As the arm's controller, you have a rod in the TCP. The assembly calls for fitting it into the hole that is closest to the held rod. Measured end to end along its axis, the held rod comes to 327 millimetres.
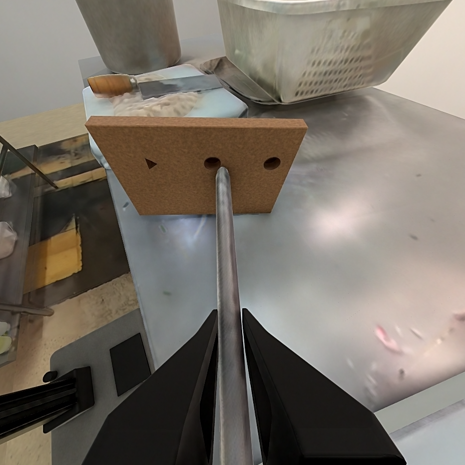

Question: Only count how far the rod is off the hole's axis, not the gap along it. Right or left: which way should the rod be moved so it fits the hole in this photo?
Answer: left
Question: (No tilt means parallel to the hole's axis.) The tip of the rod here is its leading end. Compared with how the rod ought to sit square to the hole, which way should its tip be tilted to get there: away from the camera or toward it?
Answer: Away from the camera
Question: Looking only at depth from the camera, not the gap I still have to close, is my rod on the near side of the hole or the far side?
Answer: It's on the far side.
